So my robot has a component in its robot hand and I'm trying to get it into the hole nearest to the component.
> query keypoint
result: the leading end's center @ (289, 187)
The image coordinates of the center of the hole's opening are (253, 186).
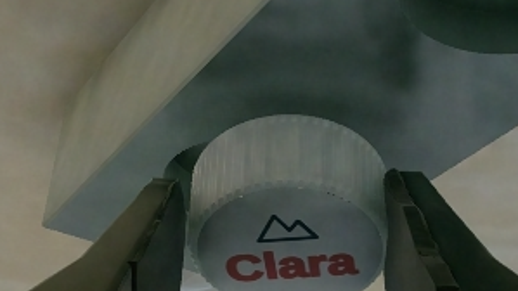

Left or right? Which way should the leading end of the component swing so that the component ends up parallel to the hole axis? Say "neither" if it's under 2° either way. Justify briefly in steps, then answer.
Leading end at (289, 187)
10 mm back along its center line: (289, 236)
If it were straight, that would be at (288, 245)
The difference has a component of 0.9 px right
At about 6.68 px/mm, that's 0.9 / 6.68 = 0.1 mm
Its back end leans asin(0.1 / 10) = 1° that way, so its leading end points left
So: neither

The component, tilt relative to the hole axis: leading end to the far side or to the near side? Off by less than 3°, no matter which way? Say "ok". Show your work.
Leading end at (289, 187)
10 mm back along its center line: (289, 236)
If it were straight, that would be at (288, 245)
The difference has a component of 7.3 px to the near side
At about 3.06 px/mm, that's 7.3 / 3.06 = 2.4 mm
Its back end leans asin(2.4 / 10) = 14° that way, so its leading end points to the far side
So: far side

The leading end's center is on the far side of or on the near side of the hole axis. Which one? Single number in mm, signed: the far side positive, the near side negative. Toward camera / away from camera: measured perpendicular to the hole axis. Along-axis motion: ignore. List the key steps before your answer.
Leading end at (289, 187), hole at (253, 186)
Gap along the axis ≈ 7.5 mm
Pushed straight in, it lands at (290, 146)
Its miss has a component of 41.0 px to the near side
Scale that way ≈ 3.1 px/mm
Offset = 41.0 / 3.1 = 13.2 mm
So: -13.2
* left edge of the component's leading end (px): (192, 183)
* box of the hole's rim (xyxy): [162, 137, 343, 228]
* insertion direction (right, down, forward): [0.04, -0.79, 0.61]
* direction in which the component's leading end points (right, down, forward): [0.02, -0.62, 0.78]
